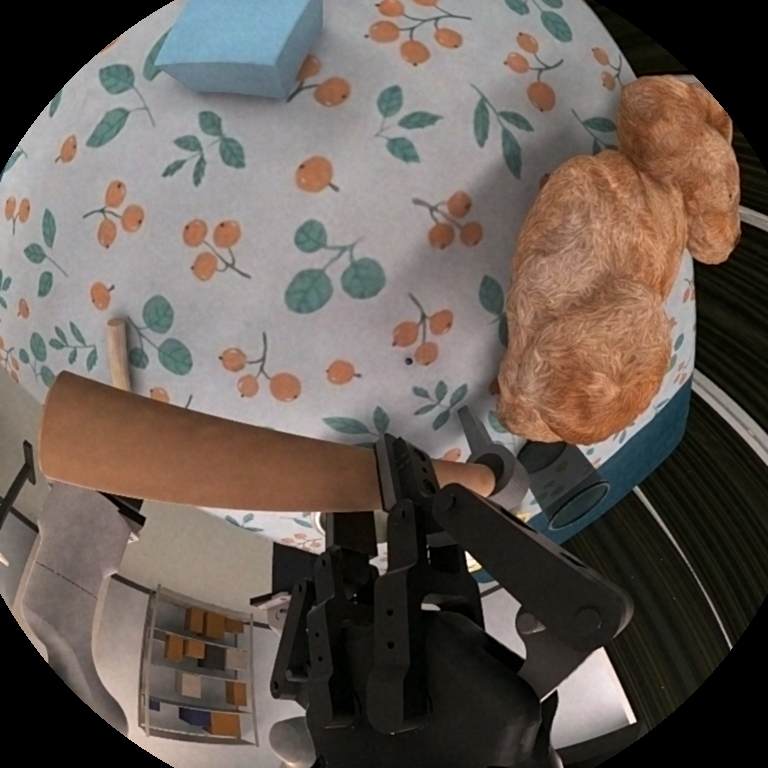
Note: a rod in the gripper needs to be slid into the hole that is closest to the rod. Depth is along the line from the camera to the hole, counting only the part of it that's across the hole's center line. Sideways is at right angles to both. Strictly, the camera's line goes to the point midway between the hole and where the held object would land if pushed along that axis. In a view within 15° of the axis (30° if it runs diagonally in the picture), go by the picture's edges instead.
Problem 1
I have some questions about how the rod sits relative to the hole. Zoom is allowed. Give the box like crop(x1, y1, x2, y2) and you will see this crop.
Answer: crop(390, 420, 530, 560)
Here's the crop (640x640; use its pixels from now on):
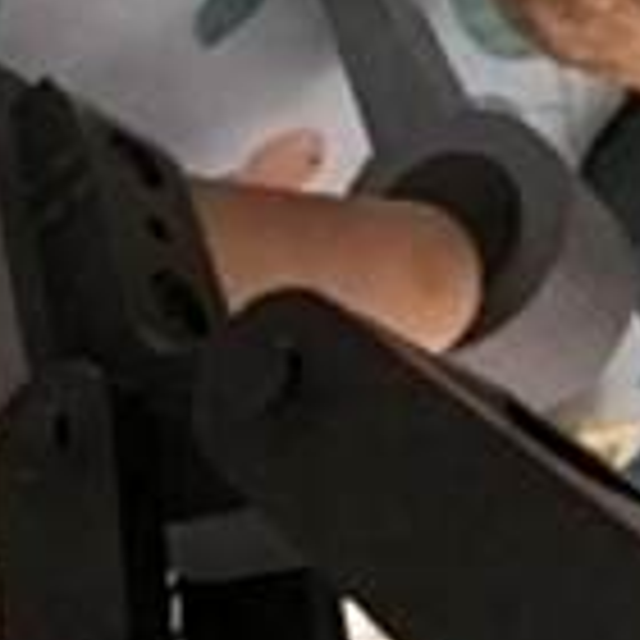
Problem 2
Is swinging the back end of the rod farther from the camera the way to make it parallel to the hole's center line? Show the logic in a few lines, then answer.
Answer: Leading end at (407, 282)
50 mm back along its center line: (274, 283)
If it were straight, that would be at (260, 165)
The difference has a component of 74.6 px closer to the camera
At about 5.38 px/mm, that's 74.6 / 5.38 = 13.9 mm
Its back end leans asin(13.9 / 50) = 16° that way, so its leading end points farther from the camera
Final answer: yes
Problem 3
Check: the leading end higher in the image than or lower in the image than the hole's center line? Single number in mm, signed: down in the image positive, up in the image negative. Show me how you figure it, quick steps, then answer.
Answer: Leading end at (407, 282), hole at (443, 228)
Gap along the axis ≈ 10.6 mm
Pushed straight in, it lands at (432, 302)
Its miss has a component of 63.6 px down in the image
Scale that way ≈ 5.65 px/mm
Offset = 63.6 / 5.65 = 11.3 mm
Final answer: 11.3
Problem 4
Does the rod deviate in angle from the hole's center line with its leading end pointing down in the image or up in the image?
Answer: up
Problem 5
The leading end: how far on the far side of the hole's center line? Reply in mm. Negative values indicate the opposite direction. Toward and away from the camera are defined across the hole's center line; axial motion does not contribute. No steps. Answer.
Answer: -8.5
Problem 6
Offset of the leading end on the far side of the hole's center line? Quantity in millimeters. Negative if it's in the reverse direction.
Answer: -8.5
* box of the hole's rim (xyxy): [368, 150, 523, 309]
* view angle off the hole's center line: 34°
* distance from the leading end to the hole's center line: 14.1 mm
